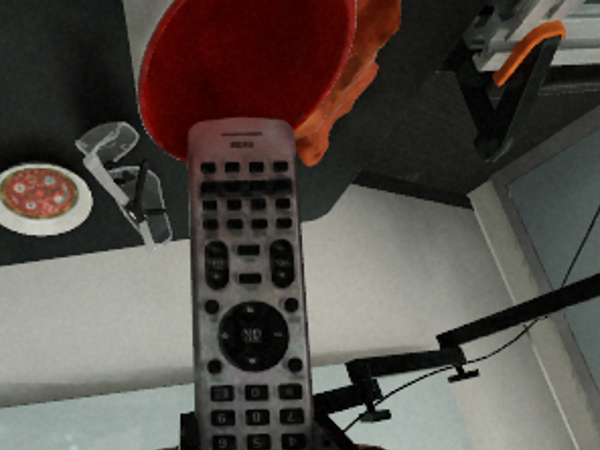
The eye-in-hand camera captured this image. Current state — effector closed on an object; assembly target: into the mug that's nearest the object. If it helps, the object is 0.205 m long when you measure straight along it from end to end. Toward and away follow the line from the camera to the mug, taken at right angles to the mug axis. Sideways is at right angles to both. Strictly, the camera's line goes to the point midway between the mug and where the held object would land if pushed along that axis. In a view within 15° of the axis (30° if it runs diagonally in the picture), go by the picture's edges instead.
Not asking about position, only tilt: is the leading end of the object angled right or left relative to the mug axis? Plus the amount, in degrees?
right, 12 degrees
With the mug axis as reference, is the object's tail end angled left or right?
left
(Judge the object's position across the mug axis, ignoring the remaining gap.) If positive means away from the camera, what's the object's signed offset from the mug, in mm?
+16.9 mm
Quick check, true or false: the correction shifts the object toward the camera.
True
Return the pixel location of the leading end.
(237, 127)
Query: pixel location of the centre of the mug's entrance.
(243, 83)
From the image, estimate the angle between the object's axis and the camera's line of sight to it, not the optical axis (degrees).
49 degrees
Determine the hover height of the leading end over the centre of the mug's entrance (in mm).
2.8 mm
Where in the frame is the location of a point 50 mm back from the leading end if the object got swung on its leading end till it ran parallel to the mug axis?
(266, 223)
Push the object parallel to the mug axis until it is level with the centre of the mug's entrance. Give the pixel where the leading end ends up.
(235, 122)
